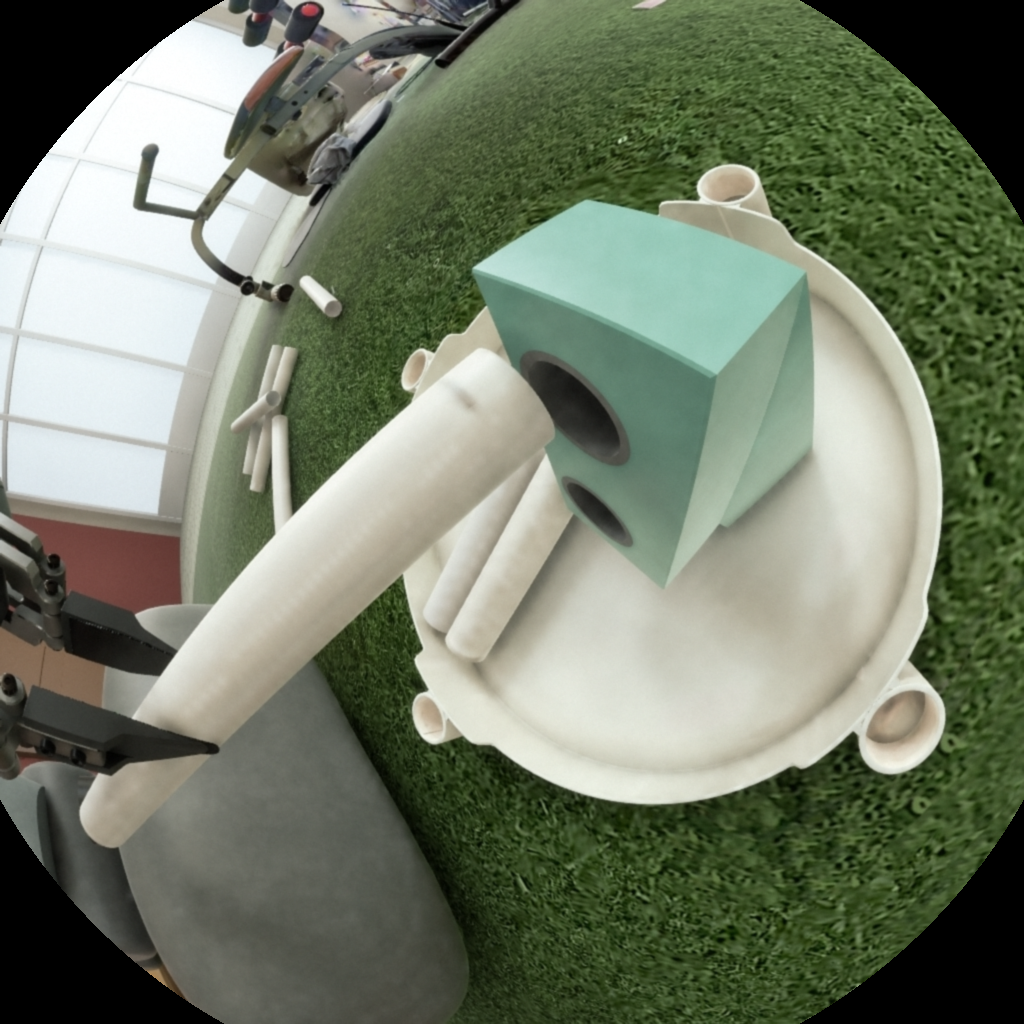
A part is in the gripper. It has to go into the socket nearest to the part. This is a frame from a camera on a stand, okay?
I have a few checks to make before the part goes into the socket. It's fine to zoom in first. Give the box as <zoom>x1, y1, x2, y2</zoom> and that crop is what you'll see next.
<zoom>240, 160, 790, 710</zoom>
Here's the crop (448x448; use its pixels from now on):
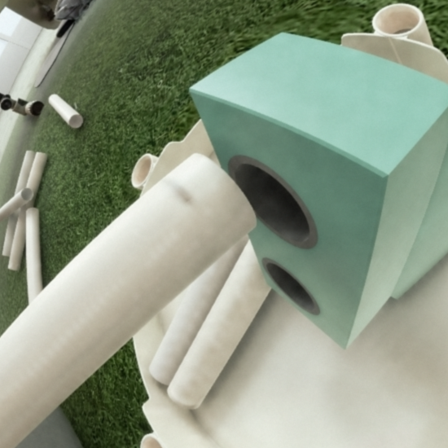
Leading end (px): (224, 190)
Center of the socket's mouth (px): (270, 204)
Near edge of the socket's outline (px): (289, 192)
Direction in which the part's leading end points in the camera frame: [0.74, -0.67, 0.06]
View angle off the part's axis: 75 degrees
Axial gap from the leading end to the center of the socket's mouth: 6.2 mm
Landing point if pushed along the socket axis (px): (238, 178)
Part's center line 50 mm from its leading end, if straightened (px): (103, 304)
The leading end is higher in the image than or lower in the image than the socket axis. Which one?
Higher
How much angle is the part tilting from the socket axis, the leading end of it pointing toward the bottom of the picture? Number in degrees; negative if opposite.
2
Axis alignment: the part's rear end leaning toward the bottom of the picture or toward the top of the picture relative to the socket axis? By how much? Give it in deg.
Up, 2 degrees
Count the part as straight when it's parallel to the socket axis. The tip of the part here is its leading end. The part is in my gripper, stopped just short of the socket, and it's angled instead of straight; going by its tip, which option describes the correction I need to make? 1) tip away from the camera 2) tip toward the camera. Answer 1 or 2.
1
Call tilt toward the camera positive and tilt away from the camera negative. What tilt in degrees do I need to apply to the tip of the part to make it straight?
-3°
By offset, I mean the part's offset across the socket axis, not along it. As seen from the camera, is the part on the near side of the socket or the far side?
far
